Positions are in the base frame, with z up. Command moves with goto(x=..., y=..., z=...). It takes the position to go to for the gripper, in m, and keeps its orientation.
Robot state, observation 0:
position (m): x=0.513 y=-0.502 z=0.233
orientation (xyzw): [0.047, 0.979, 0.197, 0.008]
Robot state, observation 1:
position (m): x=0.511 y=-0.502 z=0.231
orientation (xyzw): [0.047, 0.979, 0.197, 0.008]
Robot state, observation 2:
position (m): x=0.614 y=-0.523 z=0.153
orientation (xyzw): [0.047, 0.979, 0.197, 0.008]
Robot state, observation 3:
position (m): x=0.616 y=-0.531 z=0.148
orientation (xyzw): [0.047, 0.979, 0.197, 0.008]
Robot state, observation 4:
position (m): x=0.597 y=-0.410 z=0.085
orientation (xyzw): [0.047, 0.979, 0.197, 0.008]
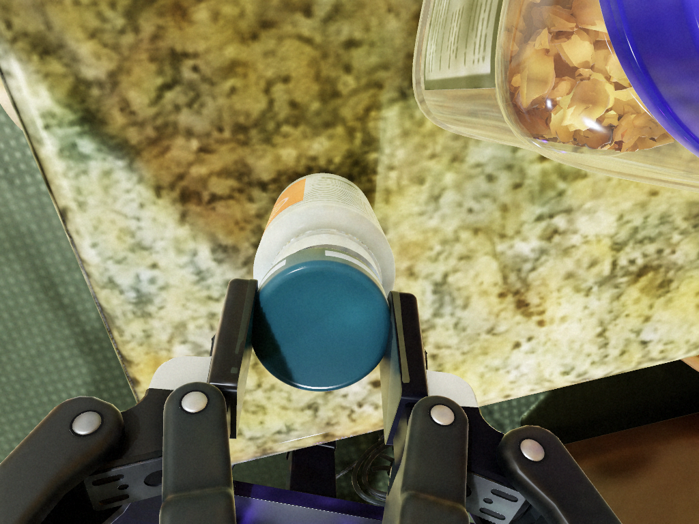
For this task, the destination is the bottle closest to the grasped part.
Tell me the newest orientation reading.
[0.047, 0.979, 0.197, 0.008]

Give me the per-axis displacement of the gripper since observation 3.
x=-0.019 y=0.121 z=-0.063
